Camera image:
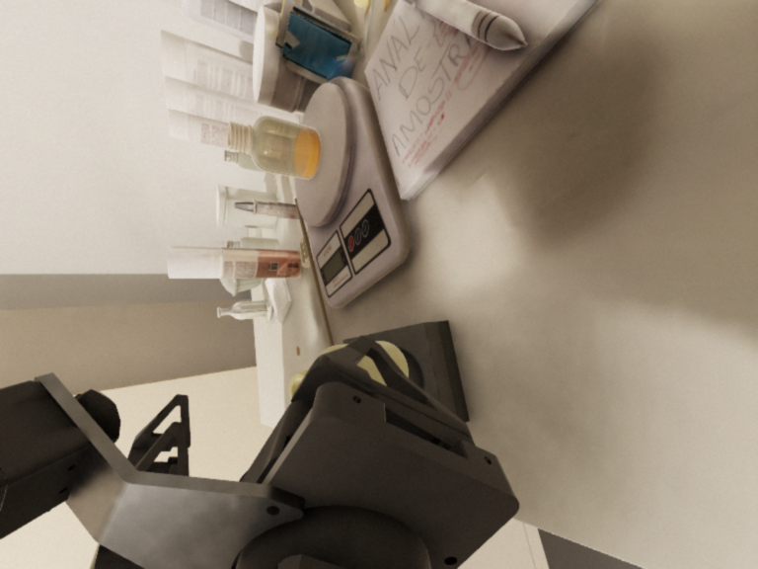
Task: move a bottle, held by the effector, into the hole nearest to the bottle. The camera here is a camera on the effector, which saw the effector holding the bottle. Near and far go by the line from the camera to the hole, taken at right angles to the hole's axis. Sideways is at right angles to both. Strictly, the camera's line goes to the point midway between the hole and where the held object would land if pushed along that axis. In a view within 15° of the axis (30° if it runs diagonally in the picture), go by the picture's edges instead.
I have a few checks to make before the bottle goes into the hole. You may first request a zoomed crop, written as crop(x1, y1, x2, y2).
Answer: crop(330, 310, 470, 450)
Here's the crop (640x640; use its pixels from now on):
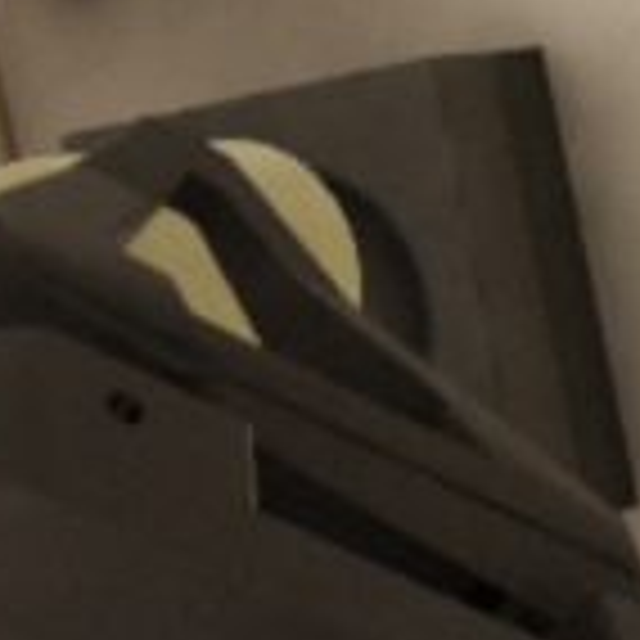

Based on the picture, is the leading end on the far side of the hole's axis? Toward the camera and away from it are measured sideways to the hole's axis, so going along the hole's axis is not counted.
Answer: yes

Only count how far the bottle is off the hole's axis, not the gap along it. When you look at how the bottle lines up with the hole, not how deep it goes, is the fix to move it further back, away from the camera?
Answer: No

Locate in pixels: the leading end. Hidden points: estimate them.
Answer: (250, 274)

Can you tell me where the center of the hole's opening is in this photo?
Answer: (298, 314)

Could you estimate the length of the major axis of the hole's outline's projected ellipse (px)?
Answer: 307

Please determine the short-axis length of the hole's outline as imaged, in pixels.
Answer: 242

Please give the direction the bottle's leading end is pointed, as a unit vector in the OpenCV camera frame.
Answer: [0.57, 0.10, 0.82]

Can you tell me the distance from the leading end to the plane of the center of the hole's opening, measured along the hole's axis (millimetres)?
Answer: 6.1

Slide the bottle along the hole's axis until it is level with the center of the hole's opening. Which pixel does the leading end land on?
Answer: (272, 268)

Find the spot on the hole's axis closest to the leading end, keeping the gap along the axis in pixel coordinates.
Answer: (276, 322)

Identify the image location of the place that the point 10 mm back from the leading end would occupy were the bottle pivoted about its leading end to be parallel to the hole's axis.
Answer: (211, 285)
